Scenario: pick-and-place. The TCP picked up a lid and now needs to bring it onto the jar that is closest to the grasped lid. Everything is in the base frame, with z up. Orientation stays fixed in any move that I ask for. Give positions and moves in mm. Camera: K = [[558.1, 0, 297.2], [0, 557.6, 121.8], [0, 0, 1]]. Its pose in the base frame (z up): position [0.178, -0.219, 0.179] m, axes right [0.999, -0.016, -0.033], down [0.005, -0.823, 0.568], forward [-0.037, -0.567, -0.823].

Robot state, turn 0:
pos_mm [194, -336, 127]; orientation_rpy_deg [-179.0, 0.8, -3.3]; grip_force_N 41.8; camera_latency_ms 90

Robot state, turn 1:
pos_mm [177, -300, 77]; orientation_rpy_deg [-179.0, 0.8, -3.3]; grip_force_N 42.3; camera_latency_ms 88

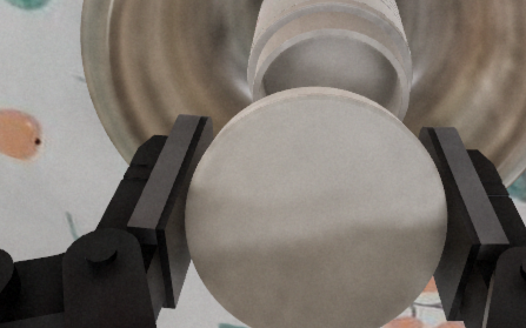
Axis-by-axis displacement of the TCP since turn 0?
[-17, 36, -50]

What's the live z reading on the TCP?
77 mm

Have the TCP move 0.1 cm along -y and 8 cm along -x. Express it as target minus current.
[-80, -1, 0]

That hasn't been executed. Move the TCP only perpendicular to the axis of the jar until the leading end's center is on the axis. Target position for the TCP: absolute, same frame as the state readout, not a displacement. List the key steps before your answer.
Now at [177, -300, 77]
Move by [4, 1, 0]
x: 177 + 4 = 181
y: -300 + 1 = -299
z: 77 + 0 = 77
So: [181, -299, 77]
